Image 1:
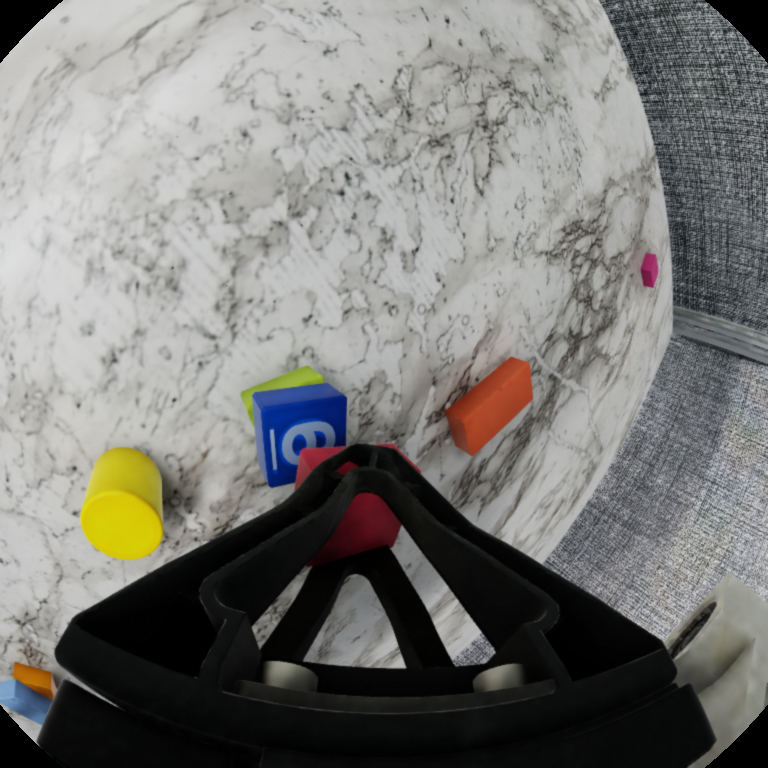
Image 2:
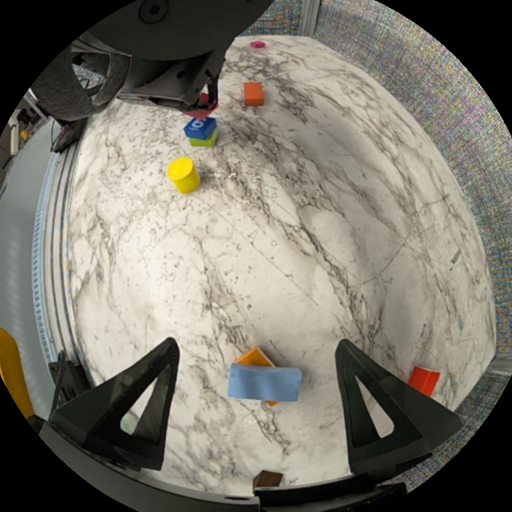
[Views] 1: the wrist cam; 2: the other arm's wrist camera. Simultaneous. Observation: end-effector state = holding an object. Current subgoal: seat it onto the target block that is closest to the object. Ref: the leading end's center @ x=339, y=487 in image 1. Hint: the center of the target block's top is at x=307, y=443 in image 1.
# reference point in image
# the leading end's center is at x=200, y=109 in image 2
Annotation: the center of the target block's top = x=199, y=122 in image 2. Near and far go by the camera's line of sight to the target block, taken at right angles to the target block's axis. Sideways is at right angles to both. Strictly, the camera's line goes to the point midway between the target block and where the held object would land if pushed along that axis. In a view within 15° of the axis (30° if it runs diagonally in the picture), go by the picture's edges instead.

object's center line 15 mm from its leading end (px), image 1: x=363, y=521
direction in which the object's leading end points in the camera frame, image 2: [-0.08, 0.14, 0.99]
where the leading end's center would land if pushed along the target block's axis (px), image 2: x=203, y=122
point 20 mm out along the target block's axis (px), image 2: x=195, y=110
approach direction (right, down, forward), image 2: [-0.01, 0.21, 0.98]

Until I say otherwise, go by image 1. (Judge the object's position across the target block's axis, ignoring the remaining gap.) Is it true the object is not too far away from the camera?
No

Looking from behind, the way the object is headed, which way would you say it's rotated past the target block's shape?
Clockwise.

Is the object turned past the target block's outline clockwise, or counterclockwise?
clockwise
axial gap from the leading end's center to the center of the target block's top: 20 mm
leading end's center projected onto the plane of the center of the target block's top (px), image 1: x=314, y=455

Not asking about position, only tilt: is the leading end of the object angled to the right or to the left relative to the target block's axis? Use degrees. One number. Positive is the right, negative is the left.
4.1

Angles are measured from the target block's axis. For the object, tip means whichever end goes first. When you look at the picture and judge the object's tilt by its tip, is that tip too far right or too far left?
The tip is too far right.
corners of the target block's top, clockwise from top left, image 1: x=260, y=408, x=348, y=395, x=346, y=471, x=268, y=490
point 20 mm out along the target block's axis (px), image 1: x=332, y=474

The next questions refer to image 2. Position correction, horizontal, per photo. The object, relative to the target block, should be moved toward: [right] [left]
Left

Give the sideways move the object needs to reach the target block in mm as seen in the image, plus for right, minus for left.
-5 mm
